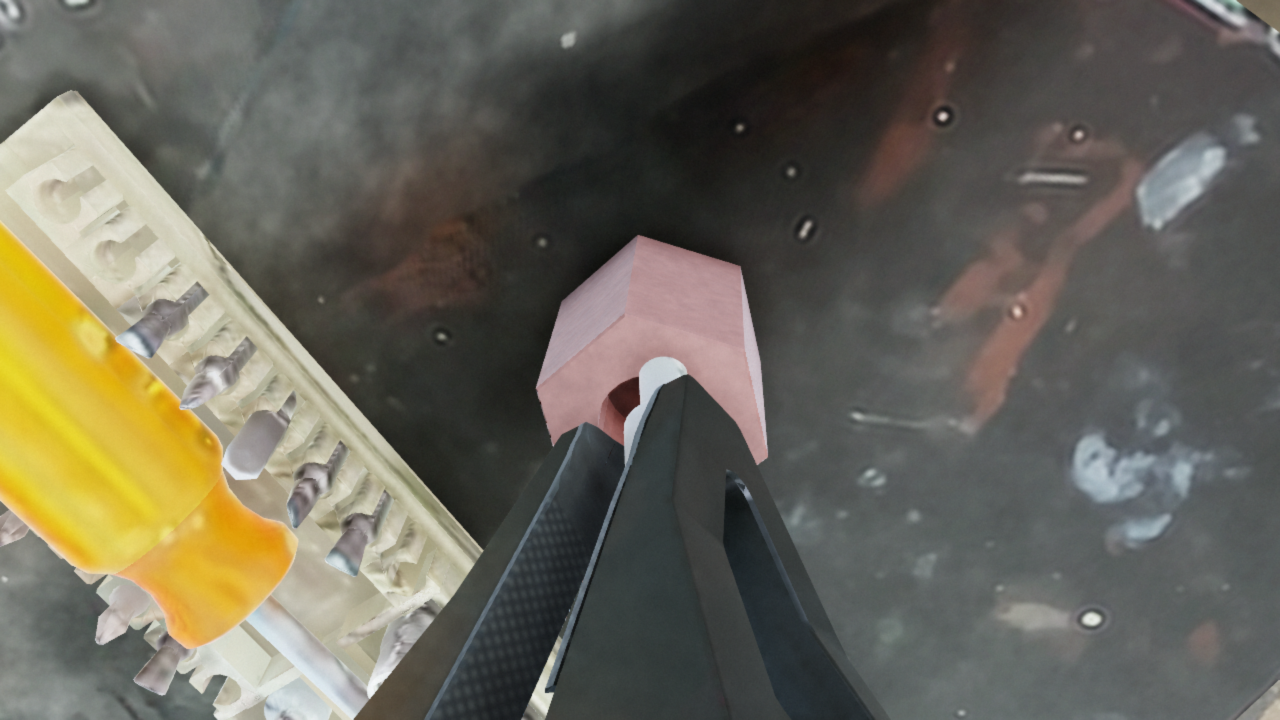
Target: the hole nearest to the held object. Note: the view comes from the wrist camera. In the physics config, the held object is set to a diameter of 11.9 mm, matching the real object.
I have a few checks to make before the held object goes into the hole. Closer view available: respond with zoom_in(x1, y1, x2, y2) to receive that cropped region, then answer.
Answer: zoom_in(380, 140, 840, 600)
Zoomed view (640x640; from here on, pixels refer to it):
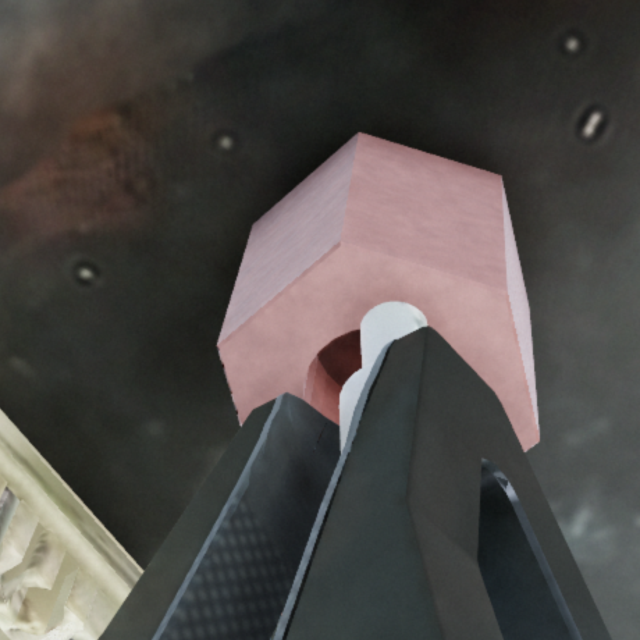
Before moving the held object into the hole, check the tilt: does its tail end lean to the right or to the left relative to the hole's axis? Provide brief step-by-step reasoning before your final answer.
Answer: Leading end at [393, 324]
10 mm back along its center line: [398, 390]
If it were straight, that would be at [389, 367]
The difference has a component of 10.7 px to the right
At about 10.03 px/mm, that's 10.7 / 10.03 = 1.1 mm
Its tail end leans asin(1.1 / 10) = 6° that way, so its leading end points to the left
Answer: right
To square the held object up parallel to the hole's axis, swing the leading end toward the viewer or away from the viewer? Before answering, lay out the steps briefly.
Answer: If it were straight, the held object would be seen about 26° from end-on
It's seen about 42° from end-on
Its tail end leans 42 - 26 = 16° away from the viewer, so its leading end points toward the viewer
Answer: away
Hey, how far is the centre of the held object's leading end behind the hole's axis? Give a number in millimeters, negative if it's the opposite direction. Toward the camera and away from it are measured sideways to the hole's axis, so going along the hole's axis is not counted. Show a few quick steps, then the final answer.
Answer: Leading end at [393, 324], hole at [379, 396]
Gap along the axis ≈ 8.0 mm
Pushed straight in, it lands at [396, 293]
Its miss has a component of 104.3 px toward the viewer
Scale that way ≈ 8.12 px/mm
Offset = 104.3 / 8.12 = 12.8 mm
Answer: -12.8
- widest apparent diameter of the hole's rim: 154 px
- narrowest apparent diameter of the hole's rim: 135 px
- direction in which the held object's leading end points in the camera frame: [-0.03, -0.66, 0.75]
